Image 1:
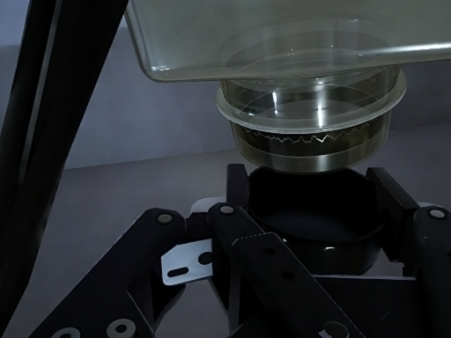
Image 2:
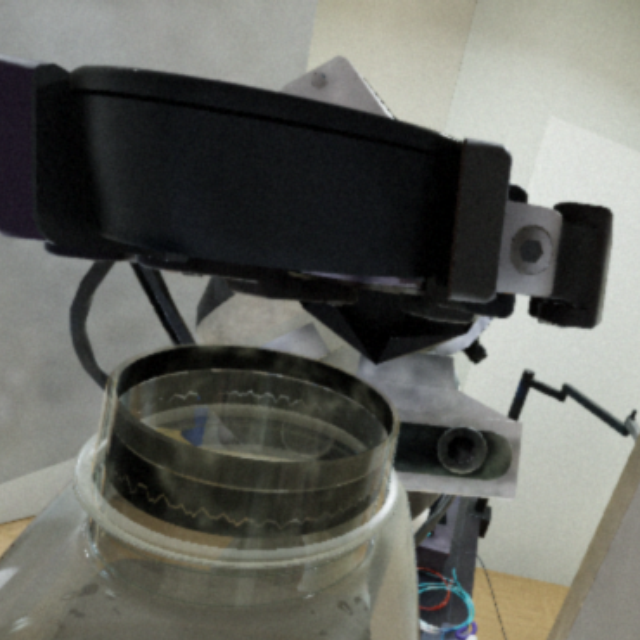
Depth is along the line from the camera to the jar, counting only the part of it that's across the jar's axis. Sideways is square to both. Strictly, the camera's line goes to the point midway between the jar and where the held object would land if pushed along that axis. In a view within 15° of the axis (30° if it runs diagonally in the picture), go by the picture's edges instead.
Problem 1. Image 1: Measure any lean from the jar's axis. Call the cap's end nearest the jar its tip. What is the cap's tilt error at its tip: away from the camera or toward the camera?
The tip is off by 5° away from the camera.
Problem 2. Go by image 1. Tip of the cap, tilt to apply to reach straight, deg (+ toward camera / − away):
5°
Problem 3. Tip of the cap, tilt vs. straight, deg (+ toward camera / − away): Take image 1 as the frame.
-5°
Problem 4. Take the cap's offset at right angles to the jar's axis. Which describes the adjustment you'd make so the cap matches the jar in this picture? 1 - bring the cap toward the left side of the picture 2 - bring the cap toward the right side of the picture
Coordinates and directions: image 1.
1
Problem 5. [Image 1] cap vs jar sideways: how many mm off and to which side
1 mm, right
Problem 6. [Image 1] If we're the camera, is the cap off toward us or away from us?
away from us
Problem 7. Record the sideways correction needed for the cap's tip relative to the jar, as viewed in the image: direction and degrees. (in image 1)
Left, 10°
